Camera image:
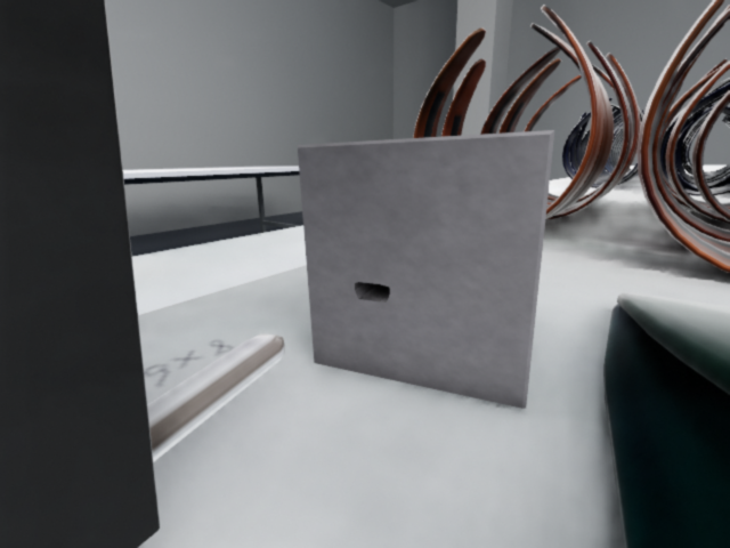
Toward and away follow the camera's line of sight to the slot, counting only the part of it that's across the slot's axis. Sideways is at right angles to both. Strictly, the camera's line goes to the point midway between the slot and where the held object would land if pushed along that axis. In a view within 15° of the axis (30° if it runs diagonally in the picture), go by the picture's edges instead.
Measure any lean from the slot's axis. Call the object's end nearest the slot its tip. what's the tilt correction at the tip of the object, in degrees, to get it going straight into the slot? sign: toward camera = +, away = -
-6°

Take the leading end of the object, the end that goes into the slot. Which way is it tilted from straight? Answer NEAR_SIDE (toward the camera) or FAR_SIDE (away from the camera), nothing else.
NEAR_SIDE

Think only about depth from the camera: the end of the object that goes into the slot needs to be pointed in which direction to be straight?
Away from the camera

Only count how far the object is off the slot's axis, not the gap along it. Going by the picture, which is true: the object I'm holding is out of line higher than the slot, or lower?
higher

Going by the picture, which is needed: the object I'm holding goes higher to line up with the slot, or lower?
lower
